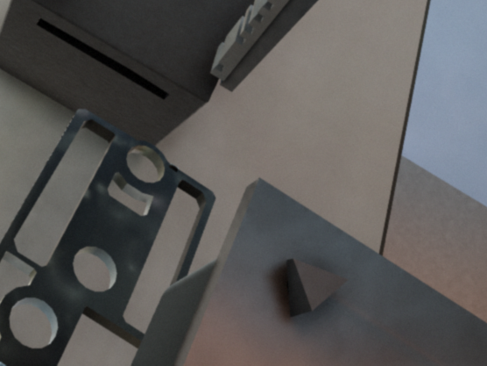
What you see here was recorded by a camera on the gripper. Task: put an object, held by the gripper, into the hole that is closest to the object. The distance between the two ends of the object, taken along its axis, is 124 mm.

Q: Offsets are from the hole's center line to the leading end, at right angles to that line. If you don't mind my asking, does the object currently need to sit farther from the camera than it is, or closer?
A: farther

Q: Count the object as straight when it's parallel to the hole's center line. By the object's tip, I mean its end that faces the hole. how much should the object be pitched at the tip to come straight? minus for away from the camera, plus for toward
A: +19°

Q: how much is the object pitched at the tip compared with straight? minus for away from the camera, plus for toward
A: -19°

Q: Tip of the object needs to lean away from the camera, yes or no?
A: No

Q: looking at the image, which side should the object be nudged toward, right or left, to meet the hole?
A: left
